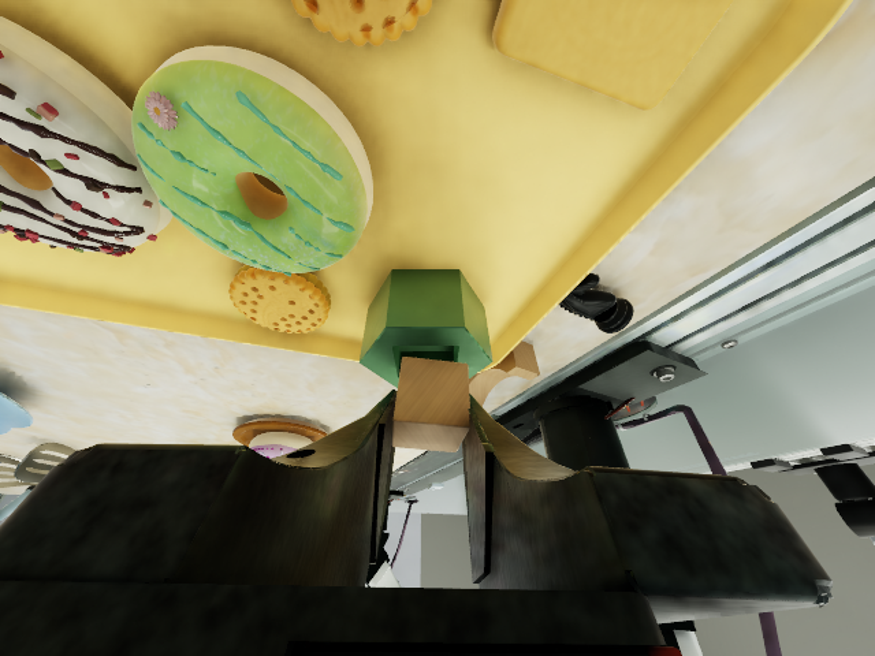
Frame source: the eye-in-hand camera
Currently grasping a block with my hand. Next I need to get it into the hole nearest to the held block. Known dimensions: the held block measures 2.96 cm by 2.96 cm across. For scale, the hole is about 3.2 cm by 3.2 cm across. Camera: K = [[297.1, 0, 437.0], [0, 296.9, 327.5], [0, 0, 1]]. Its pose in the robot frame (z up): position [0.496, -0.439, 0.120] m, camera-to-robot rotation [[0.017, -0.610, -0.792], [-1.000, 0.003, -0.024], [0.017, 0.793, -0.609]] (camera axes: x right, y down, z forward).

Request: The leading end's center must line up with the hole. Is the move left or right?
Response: Left

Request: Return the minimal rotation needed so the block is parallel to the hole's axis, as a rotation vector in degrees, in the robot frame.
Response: [3, -3, 0]

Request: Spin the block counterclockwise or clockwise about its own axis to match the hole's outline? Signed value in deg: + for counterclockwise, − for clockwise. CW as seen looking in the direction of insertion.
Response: +7

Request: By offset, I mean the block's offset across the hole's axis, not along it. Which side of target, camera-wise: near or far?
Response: Near.

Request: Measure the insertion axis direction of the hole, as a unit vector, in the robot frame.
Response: [0.00, 0.00, -1.00]

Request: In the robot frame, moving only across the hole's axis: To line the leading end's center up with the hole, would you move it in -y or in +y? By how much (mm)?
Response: 2.7 mm +y

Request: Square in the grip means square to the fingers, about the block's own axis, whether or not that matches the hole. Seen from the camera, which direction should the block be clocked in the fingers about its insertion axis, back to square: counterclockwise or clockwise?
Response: counterclockwise

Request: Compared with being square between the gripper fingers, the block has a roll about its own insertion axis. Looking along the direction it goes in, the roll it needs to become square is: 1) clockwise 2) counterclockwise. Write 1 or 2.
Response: 2

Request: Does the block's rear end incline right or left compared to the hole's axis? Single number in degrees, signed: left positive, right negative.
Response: +3

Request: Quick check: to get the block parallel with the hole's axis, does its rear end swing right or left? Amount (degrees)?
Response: 3° right

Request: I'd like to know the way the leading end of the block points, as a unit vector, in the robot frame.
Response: [-0.06, -0.06, -1.00]

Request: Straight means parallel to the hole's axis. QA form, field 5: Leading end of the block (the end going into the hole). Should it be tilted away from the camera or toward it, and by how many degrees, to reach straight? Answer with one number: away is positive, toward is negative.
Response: -3°

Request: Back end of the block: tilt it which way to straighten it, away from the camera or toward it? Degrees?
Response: Away from the camera, 3°

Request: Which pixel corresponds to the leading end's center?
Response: (431, 376)

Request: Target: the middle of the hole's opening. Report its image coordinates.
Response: (426, 363)

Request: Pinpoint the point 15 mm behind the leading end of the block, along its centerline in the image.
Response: (430, 405)

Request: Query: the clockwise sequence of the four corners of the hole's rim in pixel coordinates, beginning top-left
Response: (391, 345), (459, 345), (455, 377), (397, 378)

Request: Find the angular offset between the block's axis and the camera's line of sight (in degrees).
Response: 58

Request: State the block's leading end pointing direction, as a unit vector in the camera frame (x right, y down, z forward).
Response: [0.04, -0.75, 0.65]

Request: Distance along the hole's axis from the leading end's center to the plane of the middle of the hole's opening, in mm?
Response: 11.1 mm

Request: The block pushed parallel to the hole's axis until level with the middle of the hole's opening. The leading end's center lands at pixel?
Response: (431, 356)

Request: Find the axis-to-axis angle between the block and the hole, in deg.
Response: 5
